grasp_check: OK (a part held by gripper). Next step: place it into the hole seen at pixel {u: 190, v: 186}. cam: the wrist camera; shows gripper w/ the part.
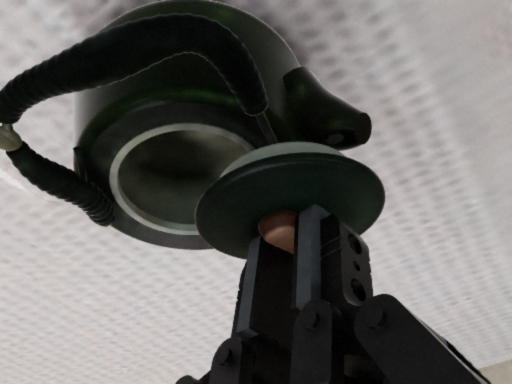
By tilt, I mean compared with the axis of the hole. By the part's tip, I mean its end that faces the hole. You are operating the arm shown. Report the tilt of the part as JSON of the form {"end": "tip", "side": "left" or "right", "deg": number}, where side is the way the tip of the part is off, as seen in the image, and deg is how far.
{"end": "tip", "side": "left", "deg": 2}
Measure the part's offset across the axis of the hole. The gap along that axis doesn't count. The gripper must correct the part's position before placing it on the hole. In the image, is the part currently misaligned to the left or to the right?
To the right
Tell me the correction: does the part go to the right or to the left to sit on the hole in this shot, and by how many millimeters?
To the left, 33.4 millimeters
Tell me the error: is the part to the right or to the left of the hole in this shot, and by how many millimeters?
To the right, 33.4 millimeters
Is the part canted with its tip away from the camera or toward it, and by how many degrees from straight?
Tip toward the camera, 9°
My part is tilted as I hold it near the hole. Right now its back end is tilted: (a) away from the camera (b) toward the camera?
a
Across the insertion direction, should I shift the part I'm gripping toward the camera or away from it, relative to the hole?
I should shift it away from the camera.
